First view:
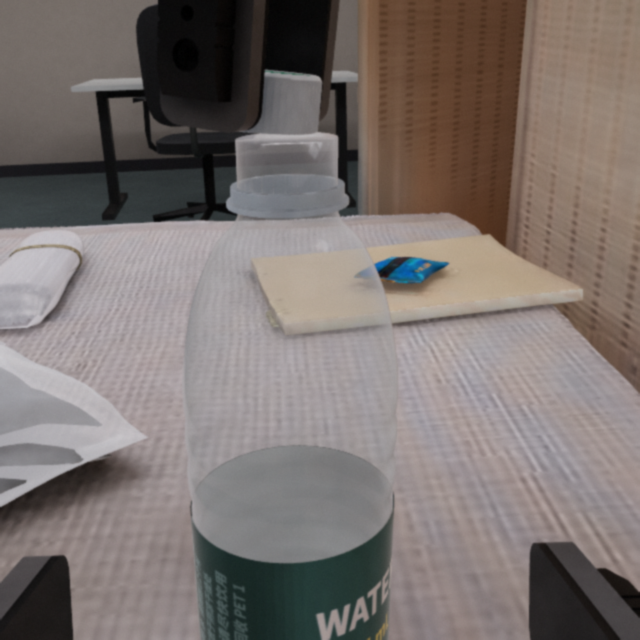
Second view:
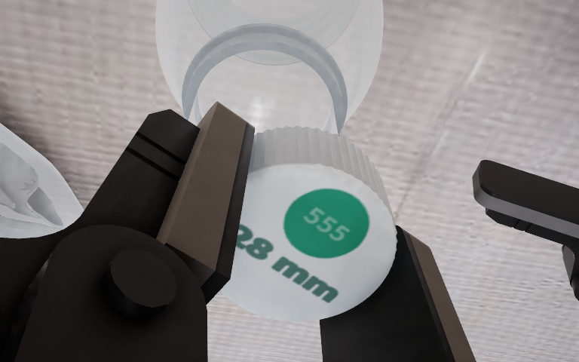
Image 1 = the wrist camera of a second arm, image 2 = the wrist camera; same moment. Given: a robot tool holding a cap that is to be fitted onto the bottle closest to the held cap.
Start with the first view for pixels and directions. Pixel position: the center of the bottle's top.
(286, 137)
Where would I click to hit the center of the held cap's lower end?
(254, 126)
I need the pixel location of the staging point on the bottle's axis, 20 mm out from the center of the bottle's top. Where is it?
(283, 54)
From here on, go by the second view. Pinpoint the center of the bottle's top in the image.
(261, 150)
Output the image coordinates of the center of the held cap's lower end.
(295, 206)
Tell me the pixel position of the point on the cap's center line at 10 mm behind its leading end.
(295, 242)
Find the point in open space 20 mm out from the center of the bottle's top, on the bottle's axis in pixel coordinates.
(253, 233)
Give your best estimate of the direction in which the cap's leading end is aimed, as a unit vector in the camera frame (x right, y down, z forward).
[0.01, -0.51, 0.86]
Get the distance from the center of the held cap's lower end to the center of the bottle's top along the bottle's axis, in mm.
3.8 mm
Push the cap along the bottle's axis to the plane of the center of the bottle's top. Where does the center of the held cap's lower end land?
(295, 192)
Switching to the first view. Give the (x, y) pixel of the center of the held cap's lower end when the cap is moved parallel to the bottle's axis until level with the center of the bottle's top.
(254, 142)
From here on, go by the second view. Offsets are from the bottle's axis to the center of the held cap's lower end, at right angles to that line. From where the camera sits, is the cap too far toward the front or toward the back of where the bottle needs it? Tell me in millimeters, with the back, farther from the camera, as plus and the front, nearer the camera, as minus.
+8.7 mm
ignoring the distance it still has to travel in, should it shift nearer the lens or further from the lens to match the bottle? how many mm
nearer the lens, 8.7 mm
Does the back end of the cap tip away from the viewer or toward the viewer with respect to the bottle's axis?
toward
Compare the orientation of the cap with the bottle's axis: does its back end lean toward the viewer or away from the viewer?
toward
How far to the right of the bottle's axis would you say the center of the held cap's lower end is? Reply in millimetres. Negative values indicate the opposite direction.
+6.2
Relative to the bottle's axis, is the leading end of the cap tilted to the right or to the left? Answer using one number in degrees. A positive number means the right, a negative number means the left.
0
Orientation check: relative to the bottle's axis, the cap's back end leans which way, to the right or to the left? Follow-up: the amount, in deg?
0°
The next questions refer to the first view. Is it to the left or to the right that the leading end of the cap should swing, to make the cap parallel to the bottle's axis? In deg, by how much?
right, 7°
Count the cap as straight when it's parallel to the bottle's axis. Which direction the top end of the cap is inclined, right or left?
It is inclined to the right.
